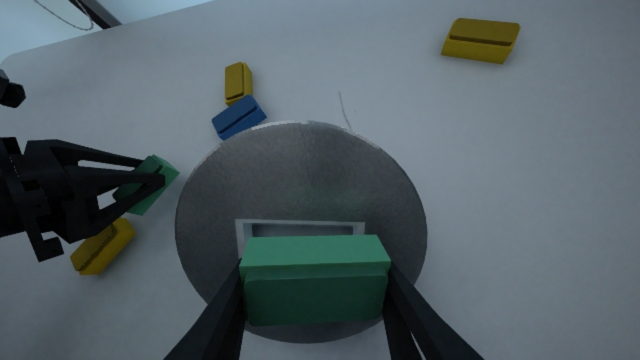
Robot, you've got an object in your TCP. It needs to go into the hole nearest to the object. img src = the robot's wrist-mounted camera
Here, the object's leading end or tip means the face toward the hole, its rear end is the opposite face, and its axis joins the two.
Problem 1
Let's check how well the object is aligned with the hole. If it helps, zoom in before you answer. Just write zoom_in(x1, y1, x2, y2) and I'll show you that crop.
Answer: zoom_in(190, 120, 430, 360)
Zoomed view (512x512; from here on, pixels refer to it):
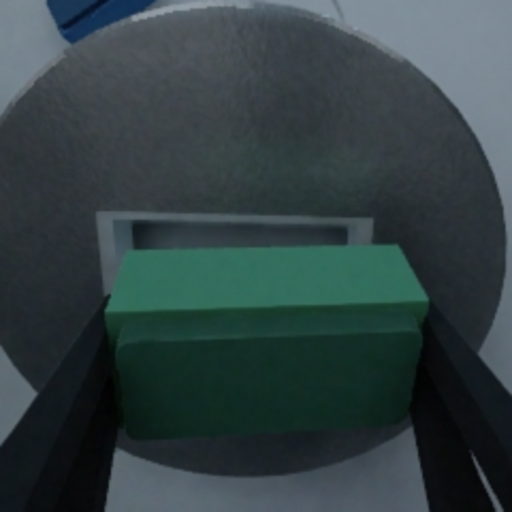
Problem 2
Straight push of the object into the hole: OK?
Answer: No. Tilt the object's rear end 7° to the left and 4° toward the viewer, pivoting on its leading end. Move the object 8.6 mm to the left and 7.2 mm away from the viewer. Then push it straight in.
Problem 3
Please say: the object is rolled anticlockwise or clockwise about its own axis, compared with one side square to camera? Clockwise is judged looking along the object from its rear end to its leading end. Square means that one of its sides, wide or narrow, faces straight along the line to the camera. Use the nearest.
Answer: Clockwise
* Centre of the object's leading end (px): (264, 301)
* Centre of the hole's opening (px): (234, 278)
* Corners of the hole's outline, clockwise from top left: (112, 218), (357, 225), (349, 334), (122, 327)
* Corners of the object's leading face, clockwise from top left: (126, 249), (398, 244), (382, 344), (135, 355)
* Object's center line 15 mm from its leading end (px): (268, 350)
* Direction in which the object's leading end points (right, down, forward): [-0.09, -0.36, 0.93]
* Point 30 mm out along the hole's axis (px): (220, 357)
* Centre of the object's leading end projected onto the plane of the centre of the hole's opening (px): (267, 260)
